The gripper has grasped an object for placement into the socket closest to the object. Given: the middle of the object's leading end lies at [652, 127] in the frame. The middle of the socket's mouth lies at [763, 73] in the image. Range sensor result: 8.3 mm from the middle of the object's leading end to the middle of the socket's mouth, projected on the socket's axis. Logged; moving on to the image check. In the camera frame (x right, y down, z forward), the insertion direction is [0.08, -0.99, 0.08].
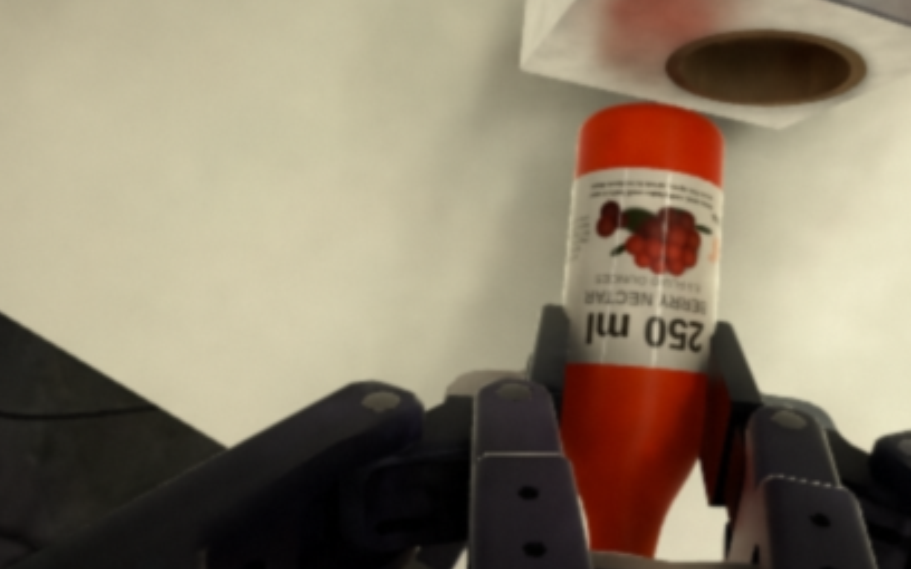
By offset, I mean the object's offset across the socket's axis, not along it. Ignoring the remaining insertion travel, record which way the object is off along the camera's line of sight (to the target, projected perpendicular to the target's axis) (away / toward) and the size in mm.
Away, 12.9 mm

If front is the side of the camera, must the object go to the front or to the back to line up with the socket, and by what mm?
To the front, 12.9 mm.

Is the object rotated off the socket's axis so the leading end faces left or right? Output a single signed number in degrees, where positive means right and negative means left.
-1

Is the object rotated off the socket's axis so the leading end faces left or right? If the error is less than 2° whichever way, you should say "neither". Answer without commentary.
neither

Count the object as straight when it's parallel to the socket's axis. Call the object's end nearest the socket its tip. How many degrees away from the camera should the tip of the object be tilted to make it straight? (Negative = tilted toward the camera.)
-5°

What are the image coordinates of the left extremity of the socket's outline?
[679, 69]

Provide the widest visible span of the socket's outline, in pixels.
171

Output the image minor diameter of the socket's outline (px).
65

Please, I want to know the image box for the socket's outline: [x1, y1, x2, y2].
[679, 36, 850, 101]

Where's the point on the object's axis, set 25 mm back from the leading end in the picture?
[644, 238]

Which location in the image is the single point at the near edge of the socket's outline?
[773, 36]

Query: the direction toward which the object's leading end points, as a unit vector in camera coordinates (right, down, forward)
[0.07, -0.98, 0.17]

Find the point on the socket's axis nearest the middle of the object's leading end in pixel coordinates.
[760, 113]

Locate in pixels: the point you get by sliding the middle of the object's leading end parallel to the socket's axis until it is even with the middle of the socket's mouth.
[654, 90]
